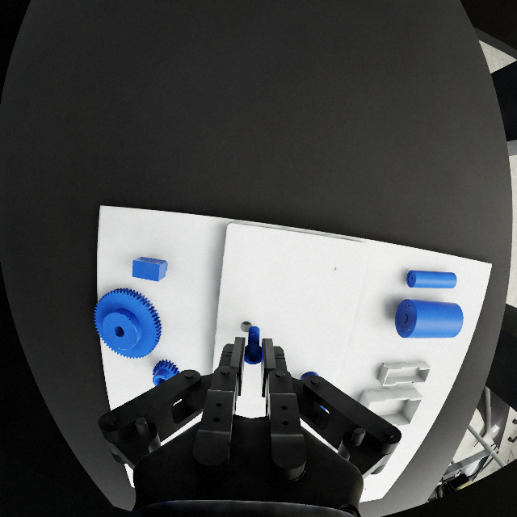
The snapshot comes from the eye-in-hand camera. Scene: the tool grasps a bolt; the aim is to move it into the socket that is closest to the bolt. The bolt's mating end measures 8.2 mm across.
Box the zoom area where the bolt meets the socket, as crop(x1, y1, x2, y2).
crop(180, 270, 280, 370)
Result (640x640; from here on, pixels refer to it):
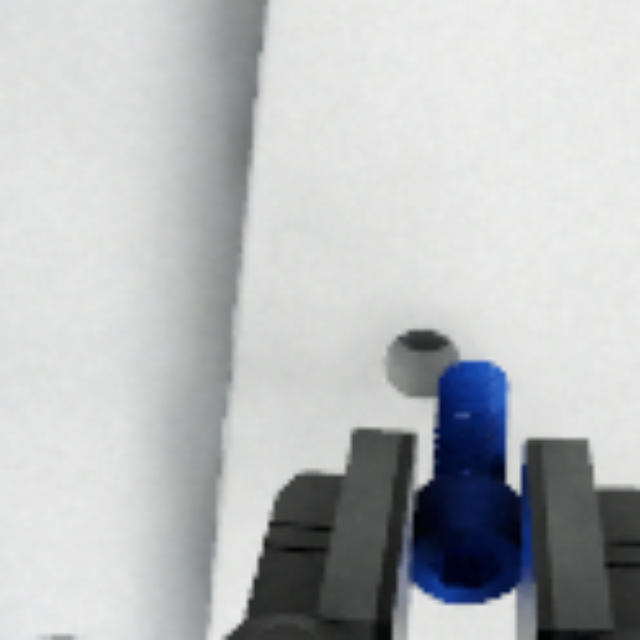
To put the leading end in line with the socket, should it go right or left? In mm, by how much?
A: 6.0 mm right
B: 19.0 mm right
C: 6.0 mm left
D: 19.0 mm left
C
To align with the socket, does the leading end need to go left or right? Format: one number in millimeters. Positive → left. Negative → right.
6.0
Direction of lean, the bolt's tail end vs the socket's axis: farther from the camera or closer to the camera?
Farther
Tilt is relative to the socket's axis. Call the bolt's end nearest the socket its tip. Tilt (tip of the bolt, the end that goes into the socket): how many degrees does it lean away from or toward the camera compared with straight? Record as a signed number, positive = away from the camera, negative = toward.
-19°
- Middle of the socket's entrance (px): (422,364)
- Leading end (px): (473,383)
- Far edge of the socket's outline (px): (421,399)
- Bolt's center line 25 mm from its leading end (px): (465,545)
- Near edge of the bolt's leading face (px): (474,357)
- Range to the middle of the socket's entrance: 20.2 cm
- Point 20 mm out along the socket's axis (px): (416,440)
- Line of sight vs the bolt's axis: 43°
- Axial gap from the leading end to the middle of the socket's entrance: 4.7 mm
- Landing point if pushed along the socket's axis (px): (473,367)
